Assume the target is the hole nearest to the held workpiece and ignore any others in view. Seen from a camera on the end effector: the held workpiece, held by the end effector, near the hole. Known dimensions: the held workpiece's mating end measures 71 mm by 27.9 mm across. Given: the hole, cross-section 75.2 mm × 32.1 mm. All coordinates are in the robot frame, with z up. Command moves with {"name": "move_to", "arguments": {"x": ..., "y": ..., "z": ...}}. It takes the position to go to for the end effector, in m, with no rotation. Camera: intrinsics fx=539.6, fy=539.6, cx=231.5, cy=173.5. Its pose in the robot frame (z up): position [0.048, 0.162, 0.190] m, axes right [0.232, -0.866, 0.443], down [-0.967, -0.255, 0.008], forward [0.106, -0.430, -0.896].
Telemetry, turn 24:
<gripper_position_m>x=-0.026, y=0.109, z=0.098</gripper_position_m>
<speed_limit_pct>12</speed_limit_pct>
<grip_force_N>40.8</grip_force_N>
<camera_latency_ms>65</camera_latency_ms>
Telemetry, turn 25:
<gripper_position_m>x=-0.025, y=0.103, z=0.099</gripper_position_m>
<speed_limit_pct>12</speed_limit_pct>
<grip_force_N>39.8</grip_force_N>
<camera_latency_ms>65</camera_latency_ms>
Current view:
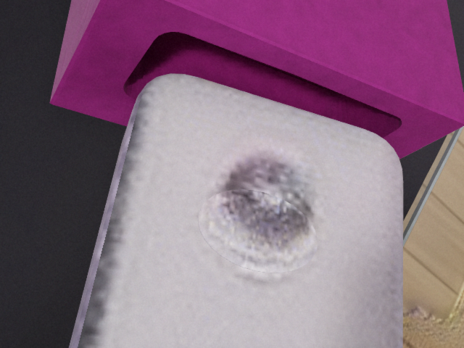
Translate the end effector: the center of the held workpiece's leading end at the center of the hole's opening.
{"name": "move_to", "arguments": {"x": -0.021, "y": 0.103, "z": 0.097}}
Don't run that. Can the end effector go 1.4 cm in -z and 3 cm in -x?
{"name": "move_to", "arguments": {"x": -0.055, "y": 0.103, "z": 0.085}}
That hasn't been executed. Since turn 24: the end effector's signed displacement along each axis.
x=0.001, y=-0.006, z=0.001
